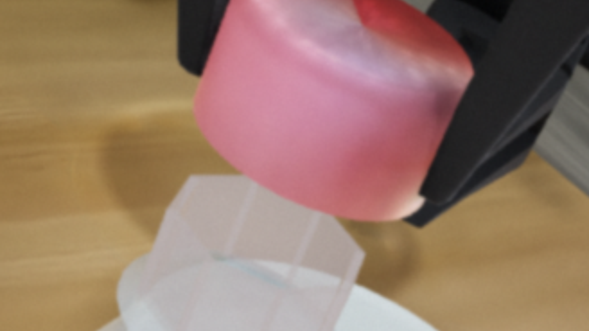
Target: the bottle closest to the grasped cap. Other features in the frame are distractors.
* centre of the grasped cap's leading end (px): (311, 143)
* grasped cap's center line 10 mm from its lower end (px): (341, 76)
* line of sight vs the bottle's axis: 60°
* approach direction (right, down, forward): [-0.34, 0.78, 0.52]
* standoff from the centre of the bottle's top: 0.0117 m
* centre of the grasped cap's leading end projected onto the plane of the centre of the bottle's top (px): (280, 217)
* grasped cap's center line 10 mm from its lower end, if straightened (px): (340, 75)

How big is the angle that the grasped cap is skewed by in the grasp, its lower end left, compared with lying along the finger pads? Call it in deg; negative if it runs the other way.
1

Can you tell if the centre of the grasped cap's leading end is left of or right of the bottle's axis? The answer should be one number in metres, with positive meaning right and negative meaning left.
0.0008

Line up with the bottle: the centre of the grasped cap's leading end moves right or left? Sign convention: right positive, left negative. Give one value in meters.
-0.0008

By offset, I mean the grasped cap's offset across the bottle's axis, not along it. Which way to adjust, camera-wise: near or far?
Near.
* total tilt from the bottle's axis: 1°
